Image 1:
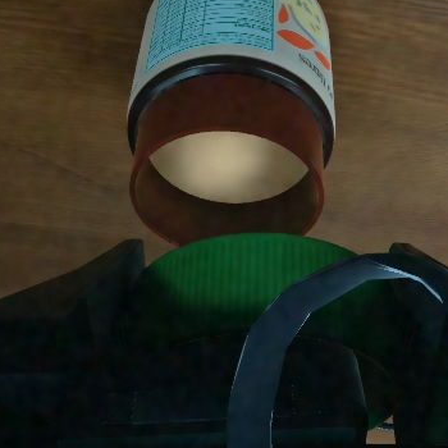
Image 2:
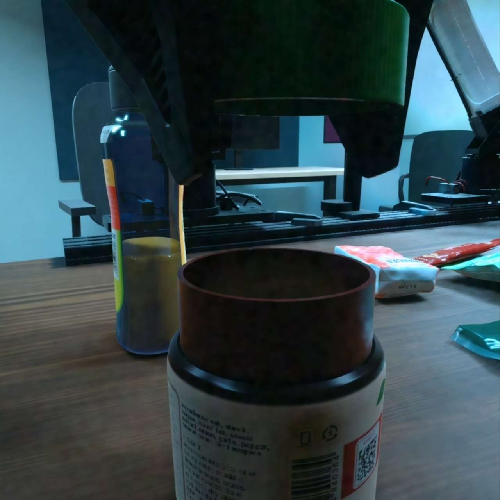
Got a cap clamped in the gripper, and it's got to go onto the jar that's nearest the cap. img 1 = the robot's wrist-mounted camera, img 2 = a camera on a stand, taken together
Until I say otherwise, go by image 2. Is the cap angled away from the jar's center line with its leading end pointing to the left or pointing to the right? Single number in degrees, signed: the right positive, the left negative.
-1
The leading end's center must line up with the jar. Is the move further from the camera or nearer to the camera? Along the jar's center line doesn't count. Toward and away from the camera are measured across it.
Nearer
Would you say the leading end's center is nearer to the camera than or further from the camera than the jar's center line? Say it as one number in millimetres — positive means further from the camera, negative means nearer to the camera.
15.3
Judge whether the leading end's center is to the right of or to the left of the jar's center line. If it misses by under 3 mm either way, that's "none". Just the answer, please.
Right
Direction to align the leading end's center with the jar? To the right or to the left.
Left
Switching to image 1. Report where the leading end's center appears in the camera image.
[263, 313]
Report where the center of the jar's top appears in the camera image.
[226, 199]
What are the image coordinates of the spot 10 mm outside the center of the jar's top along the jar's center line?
[225, 224]
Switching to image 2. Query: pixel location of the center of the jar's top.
[275, 268]
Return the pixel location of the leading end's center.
[289, 109]
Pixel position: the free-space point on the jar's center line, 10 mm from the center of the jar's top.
[275, 236]
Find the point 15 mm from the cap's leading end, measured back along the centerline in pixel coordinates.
[290, 57]
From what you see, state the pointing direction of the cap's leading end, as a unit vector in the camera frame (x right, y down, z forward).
[-0.01, 0.97, 0.23]
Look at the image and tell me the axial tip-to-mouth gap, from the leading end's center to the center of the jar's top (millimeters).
47.6
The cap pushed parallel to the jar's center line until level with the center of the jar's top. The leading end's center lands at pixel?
[287, 256]
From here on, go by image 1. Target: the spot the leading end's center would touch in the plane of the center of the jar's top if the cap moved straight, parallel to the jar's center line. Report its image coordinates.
[266, 176]
